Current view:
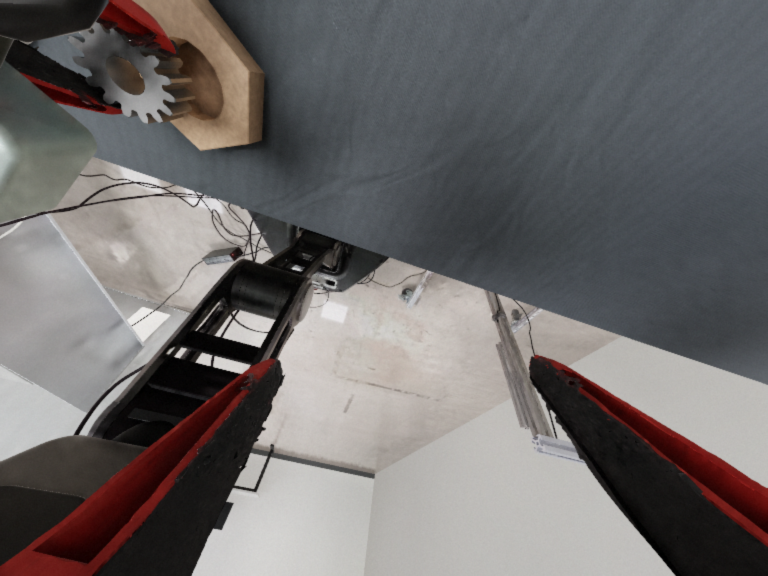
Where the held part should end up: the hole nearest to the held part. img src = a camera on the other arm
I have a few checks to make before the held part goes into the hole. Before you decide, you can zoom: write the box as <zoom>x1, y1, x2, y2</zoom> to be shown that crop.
<zoom>90, 0, 270, 180</zoom>
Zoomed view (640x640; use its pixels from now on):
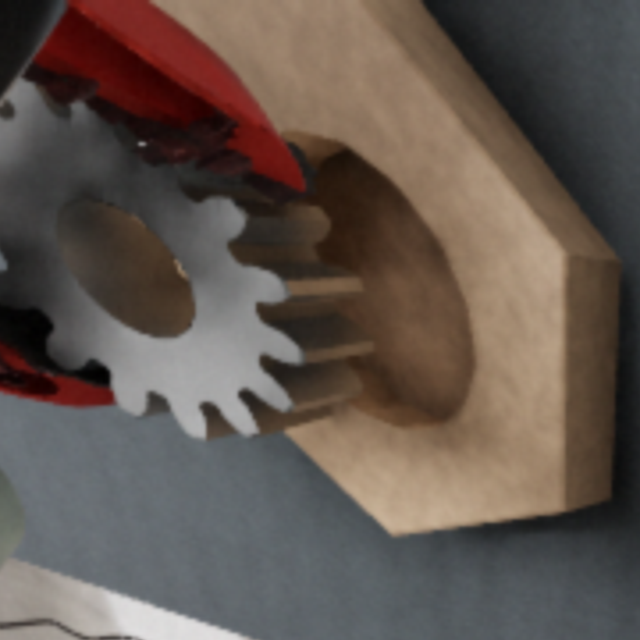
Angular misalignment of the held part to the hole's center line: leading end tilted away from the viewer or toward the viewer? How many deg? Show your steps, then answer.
If it were straight, the held part would be seen about 43° from end-on
It's seen about 28° from end-on
Its tail end leans 43 - 28 = 15° toward the viewer, so its leading end points away from the viewer
=> 15° away
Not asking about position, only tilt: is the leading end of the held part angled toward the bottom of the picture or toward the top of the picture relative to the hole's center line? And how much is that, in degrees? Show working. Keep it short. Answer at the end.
Leading end at [227, 269]
20 mm back along its center line: [152, 270]
If it were straight, that would be at [113, 261]
The difference has a component of 8.2 px toward the bottom of the picture
At about 9.87 px/mm, that's 8.2 / 9.87 = 0.8 mm
Its tail end leans asin(0.8 / 20) = 2° that way, so its leading end points toward the top of the picture
=> 2° up
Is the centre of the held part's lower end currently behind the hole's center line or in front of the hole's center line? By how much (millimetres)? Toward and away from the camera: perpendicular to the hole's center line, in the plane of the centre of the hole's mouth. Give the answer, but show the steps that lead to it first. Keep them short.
Leading end at [227, 269], hole at [360, 293]
Gap along the axis ≈ 20.3 mm
Pushed straight in, it lands at [319, 276]
Its miss has a component of 35.6 px away from the viewer
Scale that way ≈ 4.86 px/mm
Offset = 35.6 / 4.86 = 7.3 mm
=> 7.3 mm behind
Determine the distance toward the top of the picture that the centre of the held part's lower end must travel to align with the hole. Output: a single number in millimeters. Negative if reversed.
-2.1
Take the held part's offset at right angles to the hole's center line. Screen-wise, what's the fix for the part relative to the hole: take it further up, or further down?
Take it further down on the screen.
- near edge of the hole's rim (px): [465, 300]
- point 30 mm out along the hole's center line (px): [224, 285]
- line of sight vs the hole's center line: 39°
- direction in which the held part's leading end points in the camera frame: [-0.14, -0.69, 0.71]
